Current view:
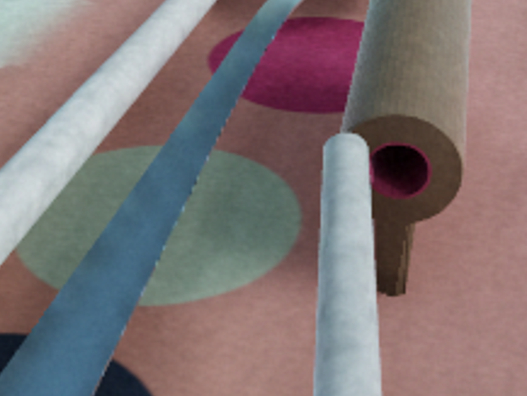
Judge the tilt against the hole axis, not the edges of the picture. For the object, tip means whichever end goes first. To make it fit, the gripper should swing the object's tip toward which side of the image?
Right

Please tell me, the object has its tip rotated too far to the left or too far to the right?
Too far to the left.

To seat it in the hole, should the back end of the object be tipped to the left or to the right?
left

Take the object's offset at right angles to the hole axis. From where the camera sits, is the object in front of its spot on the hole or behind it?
in front

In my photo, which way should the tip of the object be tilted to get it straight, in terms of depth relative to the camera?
Away from the camera

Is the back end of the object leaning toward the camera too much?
No

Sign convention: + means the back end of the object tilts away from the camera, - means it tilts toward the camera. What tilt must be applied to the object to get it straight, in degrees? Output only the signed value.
-1.8

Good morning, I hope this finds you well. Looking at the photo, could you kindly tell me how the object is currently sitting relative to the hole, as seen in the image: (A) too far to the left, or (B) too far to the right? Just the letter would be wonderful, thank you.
A

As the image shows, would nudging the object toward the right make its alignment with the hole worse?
No
